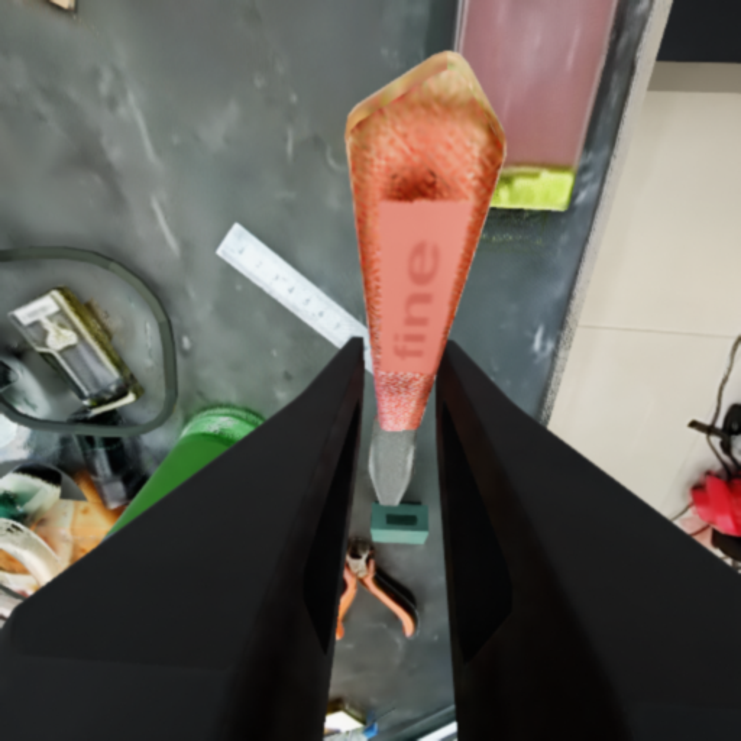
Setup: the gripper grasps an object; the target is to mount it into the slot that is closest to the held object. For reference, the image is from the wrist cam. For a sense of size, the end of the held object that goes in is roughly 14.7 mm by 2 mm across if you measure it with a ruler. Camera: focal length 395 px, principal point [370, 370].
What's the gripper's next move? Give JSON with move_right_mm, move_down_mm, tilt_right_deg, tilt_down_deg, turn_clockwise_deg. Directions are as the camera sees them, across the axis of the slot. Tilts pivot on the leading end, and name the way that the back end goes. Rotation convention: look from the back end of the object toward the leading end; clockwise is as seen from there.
{"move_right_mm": 6.7, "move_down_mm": 2.5, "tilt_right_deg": -2, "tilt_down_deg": 1, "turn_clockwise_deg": 0}
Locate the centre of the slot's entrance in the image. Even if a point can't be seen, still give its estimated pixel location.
[401, 519]
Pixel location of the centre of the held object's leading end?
[388, 504]
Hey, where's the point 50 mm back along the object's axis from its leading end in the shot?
[392, 470]
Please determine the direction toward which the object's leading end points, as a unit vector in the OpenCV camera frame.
[0.01, 0.55, 0.83]
